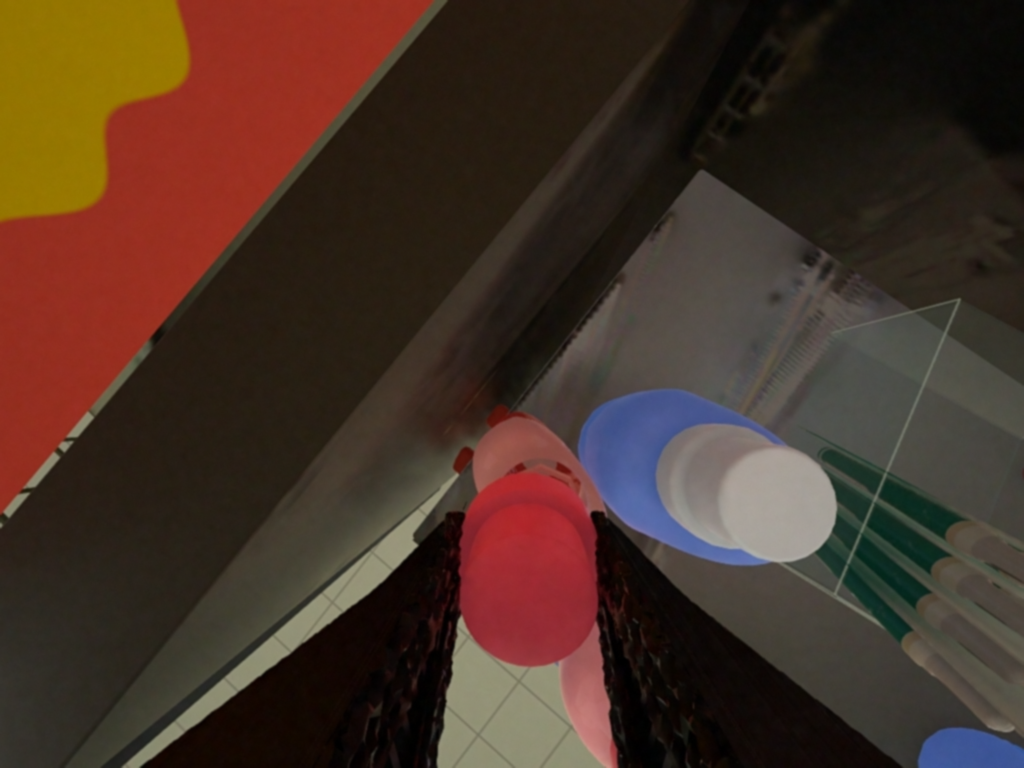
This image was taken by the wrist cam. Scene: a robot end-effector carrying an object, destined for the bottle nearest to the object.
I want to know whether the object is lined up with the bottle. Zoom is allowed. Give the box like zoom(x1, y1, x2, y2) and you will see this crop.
zoom(390, 400, 660, 670)
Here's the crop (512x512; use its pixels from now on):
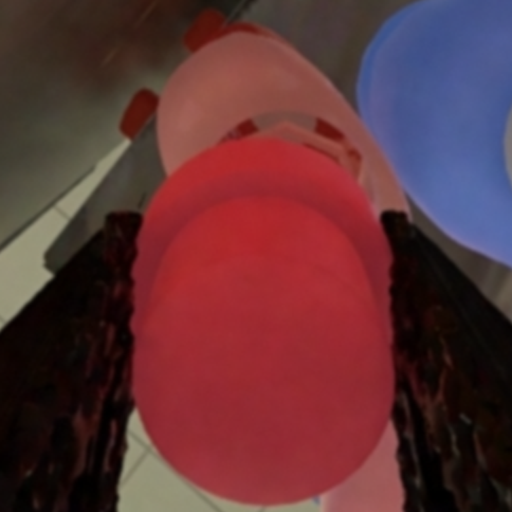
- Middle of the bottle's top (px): [286, 211]
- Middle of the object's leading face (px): [261, 261]
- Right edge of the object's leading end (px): [388, 257]
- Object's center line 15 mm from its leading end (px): [261, 320]
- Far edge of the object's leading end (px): [268, 384]
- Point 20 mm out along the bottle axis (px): [291, 247]
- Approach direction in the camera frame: [0.05, 0.08, 1.00]
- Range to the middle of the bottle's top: 13.1 cm
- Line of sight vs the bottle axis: 15°
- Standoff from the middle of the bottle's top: 26.5 mm
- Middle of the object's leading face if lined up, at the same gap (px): [292, 263]
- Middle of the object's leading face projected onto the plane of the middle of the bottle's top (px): [261, 210]
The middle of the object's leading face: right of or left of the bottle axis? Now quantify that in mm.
Left, 4.6 mm
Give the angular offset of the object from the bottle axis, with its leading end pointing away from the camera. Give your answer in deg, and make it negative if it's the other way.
-7
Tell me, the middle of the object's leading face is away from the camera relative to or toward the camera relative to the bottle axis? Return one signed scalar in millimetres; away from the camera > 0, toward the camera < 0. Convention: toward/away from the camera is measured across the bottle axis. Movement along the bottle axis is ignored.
-0.3
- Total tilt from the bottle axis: 7°
